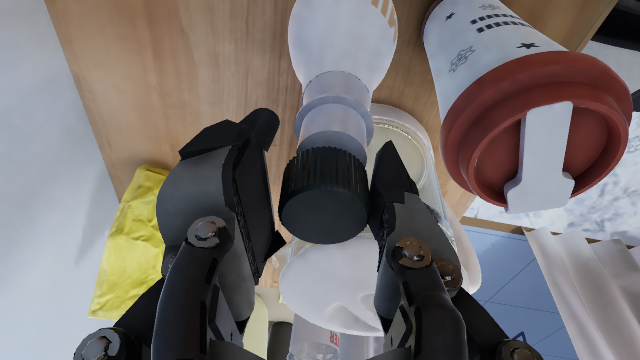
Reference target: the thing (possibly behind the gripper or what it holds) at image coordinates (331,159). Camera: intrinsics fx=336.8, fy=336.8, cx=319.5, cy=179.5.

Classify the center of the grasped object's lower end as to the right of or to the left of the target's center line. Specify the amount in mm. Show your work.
Leading end at [325, 179], target at [331, 159]
Gap along the axis ≈ 2.8 mm
Pushed straight on, it lands at [325, 173]
Its miss has a component of 4.0 px to the left
Scale that way ≈ 2.68 px/mm
Offset = 4.0 / 2.68 = 1.5 mm
=> 1.5 mm left
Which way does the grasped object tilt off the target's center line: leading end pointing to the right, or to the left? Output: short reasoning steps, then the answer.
Leading end at [325, 179]
10 mm back along its center line: [324, 198]
If it were straight, that would be at [323, 198]
The difference has a component of 1.6 px to the right
At about 2.83 px/mm, that's 1.6 / 2.83 = 0.6 mm
Its back end leans asin(0.6 / 10) = 3° that way, so its leading end points to the left
=> left
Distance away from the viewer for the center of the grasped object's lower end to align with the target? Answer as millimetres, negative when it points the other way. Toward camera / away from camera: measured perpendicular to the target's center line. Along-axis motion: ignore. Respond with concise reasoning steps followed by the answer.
Leading end at [325, 179], target at [331, 159]
Gap along the axis ≈ 2.8 mm
Pushed straight on, it lands at [325, 173]
Its miss has a component of 14.6 px away from the viewer
Scale that way ≈ 2.01 px/mm
Offset = 14.6 / 2.01 = 7.3 mm
=> -7.3
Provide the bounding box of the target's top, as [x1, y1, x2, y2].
[295, 130, 366, 185]
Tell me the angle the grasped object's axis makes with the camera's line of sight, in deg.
44
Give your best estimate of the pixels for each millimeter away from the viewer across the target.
2.1
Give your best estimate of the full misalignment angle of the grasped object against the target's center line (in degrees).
3
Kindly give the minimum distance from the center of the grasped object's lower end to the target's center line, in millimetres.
7.4
